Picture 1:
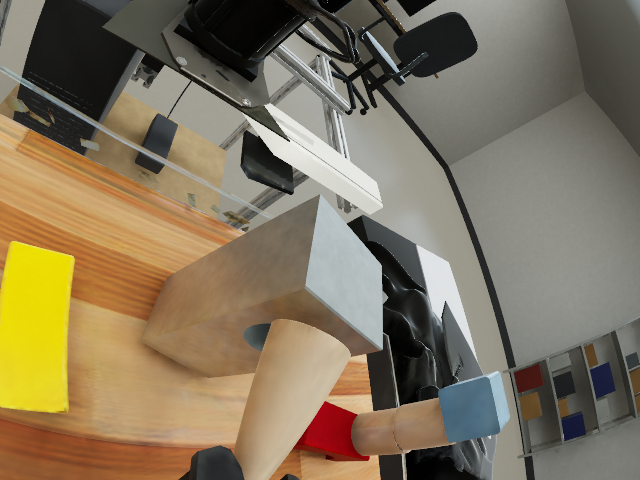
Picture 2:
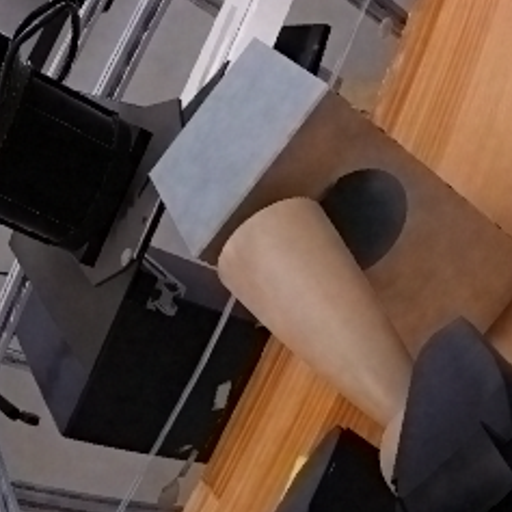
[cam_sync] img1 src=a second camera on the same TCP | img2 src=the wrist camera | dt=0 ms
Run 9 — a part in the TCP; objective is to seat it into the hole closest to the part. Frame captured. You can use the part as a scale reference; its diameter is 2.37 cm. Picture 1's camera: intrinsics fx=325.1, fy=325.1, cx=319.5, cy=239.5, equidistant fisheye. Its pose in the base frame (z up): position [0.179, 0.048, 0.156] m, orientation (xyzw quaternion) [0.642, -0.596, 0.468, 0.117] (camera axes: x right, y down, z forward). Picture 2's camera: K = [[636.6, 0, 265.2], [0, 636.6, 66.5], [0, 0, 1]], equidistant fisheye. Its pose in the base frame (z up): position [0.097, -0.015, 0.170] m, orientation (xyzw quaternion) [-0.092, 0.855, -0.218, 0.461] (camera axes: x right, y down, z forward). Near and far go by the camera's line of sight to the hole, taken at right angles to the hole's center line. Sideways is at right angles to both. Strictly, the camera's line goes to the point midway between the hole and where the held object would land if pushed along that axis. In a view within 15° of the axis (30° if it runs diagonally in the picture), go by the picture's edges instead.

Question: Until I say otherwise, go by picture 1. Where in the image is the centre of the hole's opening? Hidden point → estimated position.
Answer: (282, 343)

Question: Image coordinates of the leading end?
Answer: (310, 341)

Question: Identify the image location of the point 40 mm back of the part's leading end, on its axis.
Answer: (248, 474)

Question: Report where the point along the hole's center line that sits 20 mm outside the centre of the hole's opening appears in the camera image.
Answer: (272, 396)

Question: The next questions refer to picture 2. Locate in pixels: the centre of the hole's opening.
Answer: (355, 225)

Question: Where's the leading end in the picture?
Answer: (272, 245)

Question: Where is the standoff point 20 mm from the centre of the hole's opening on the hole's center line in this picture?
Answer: (405, 274)

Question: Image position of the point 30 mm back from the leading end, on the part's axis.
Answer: (366, 361)

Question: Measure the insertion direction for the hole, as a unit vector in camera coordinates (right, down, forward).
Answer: [-0.39, -0.29, 0.88]

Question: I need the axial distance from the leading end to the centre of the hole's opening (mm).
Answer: 8.6 mm

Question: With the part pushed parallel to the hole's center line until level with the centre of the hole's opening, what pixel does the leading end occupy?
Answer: (255, 223)

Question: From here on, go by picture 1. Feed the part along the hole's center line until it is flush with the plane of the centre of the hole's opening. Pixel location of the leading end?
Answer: (313, 315)

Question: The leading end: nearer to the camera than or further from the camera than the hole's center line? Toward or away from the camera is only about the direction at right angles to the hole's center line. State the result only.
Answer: nearer

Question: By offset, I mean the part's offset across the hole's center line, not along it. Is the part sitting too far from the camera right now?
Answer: No

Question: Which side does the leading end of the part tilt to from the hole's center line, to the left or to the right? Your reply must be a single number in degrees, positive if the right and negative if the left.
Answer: +15.1

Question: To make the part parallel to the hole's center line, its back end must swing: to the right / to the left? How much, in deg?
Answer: right, 15.1°

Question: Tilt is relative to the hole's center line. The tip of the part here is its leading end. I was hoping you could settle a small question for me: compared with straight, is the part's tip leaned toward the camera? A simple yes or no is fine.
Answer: Yes

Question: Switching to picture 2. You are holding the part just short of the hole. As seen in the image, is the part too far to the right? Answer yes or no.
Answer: No

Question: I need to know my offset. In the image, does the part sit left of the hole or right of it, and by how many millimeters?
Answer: Left of it, 15.2 mm

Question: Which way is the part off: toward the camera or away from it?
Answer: Toward the camera, 19.1 mm.

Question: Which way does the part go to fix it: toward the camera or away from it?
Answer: Away from the camera, 19.1 mm.

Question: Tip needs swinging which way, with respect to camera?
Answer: Away from the camera.
